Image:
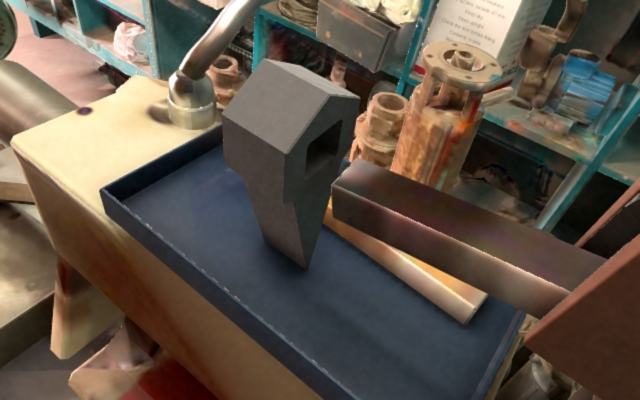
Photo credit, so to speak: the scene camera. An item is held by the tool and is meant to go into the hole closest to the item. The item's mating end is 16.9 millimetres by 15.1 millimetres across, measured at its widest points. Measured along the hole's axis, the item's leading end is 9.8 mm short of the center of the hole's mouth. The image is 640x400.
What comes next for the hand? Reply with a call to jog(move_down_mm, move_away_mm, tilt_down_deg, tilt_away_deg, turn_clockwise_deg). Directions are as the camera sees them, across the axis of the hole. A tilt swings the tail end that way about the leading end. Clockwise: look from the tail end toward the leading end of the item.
jog(-6.6, -6.3, 7, 5, 2)
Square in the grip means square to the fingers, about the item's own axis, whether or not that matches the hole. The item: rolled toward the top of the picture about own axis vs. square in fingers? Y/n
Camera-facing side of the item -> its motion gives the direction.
no
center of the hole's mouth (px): [323, 150]
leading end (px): [343, 186]
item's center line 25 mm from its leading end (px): [412, 217]
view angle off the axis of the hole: 66°
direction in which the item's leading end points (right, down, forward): [-0.81, -0.39, 0.44]
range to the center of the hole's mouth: 14.6 cm
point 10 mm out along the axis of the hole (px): [348, 165]
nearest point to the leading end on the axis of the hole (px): [348, 165]
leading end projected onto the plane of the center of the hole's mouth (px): [319, 171]
